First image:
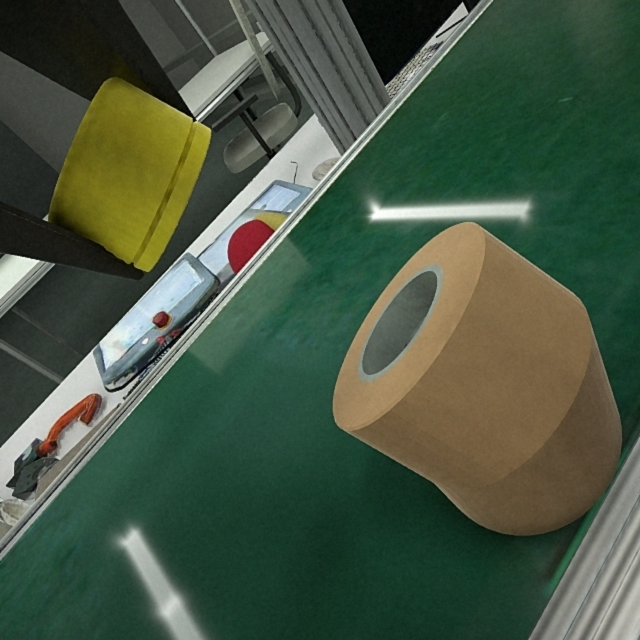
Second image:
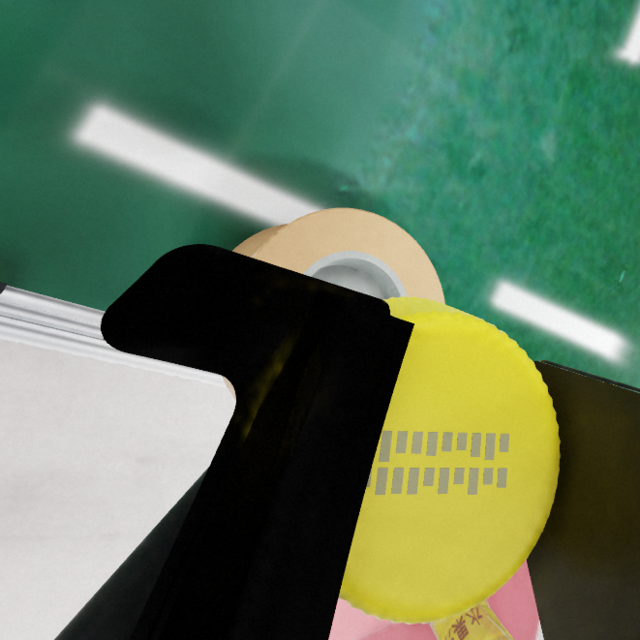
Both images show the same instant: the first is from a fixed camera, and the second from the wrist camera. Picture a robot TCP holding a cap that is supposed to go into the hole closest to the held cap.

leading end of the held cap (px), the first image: [177, 201]
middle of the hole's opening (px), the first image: [397, 322]
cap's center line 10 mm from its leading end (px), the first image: [129, 177]
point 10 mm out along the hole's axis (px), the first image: [368, 303]
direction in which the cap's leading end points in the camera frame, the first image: [0.82, 0.35, 0.45]
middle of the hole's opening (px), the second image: [353, 315]
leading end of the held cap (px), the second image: [402, 405]
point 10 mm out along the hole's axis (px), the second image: [366, 312]
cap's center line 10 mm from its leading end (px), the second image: [418, 430]
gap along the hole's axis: 61.4 mm
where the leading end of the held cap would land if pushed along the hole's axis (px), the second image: [293, 388]
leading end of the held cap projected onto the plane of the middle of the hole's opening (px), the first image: [415, 353]
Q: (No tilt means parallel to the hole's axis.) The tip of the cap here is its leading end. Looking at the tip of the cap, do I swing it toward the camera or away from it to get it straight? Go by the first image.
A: Toward
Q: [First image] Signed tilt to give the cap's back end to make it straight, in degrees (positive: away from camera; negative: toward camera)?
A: +18°
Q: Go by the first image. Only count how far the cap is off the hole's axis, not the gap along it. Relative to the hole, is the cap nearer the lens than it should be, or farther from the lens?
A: Nearer
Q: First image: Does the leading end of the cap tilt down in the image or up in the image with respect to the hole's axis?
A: up
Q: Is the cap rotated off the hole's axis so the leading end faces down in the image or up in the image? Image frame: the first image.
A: up
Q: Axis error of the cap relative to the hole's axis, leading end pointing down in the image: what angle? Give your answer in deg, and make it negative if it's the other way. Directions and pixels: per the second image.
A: -11
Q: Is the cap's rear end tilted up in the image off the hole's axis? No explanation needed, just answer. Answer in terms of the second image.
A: no
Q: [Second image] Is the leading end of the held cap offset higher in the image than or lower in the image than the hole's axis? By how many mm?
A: 17.4 mm lower
